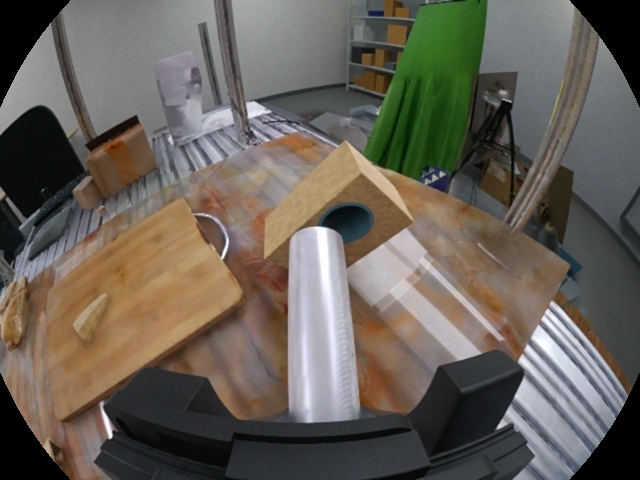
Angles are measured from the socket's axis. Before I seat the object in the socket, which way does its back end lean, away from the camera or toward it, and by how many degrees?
Away from the camera, by 5 degrees.
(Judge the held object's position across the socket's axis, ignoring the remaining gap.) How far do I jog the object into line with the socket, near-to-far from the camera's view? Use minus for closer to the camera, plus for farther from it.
+5.2 mm
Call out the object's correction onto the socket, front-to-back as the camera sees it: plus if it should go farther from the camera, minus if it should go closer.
+5.2 mm
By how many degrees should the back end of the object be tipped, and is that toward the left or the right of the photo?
6°, toward the right.
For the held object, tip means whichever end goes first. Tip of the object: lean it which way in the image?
Left
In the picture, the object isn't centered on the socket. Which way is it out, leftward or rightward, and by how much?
Leftward, 26.8 mm
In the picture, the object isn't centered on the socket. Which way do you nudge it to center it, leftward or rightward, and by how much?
Rightward, 26.8 mm
